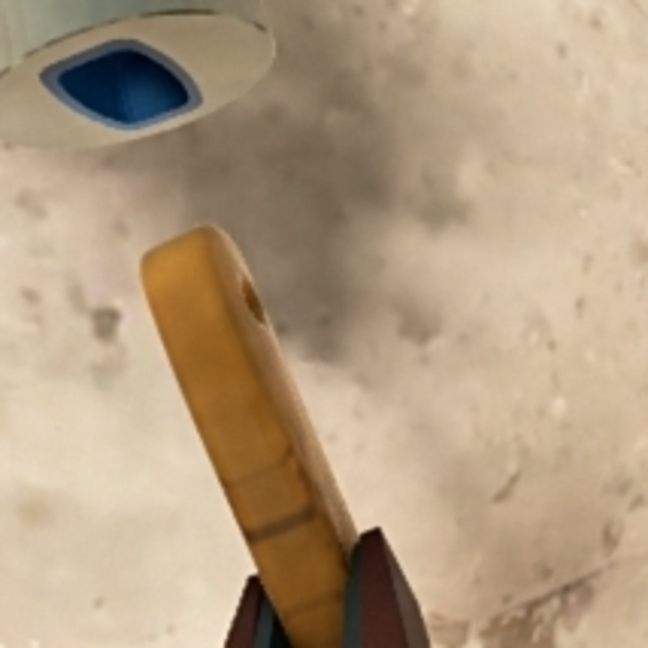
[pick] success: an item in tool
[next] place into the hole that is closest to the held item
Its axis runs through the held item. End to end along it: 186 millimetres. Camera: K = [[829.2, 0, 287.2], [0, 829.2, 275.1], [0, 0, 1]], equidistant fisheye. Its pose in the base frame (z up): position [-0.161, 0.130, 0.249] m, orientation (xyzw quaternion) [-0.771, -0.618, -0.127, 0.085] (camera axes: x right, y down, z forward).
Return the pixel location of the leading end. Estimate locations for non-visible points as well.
(184, 241)

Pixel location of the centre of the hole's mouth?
(128, 90)

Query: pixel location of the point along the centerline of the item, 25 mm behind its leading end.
(230, 356)

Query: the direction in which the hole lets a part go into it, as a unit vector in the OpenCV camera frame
[-0.27, -0.96, 0.13]

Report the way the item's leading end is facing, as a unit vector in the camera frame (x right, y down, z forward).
[-0.38, -0.89, 0.25]

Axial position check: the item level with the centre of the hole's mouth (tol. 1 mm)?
no

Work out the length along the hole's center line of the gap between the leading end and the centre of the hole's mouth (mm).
33.7

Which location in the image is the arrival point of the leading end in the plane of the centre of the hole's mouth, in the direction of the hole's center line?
(145, 88)

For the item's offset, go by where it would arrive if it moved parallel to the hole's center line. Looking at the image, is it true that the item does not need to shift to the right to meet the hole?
Yes

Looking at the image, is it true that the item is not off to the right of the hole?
No

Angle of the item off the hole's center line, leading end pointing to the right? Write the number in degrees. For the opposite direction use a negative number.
-6.4

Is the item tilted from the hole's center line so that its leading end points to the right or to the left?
left

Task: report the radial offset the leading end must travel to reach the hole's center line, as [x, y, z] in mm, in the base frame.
[-0.2, -3.8, 0.7]

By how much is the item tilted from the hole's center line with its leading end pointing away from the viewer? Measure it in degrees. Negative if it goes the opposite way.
7.9

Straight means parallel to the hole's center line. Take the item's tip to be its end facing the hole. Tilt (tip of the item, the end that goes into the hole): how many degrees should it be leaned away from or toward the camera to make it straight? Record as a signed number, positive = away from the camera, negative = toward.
-7.9°

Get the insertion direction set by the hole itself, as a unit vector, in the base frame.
[-0.97, 0.00, -0.23]

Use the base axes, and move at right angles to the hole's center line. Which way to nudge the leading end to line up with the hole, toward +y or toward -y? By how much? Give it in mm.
3.8 mm -y

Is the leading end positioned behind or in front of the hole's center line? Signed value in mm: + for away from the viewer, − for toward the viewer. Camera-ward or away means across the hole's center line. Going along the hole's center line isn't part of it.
1.4

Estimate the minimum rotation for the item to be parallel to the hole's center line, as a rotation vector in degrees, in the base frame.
[1, 9, -5]

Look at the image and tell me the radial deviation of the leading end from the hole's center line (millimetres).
3.9
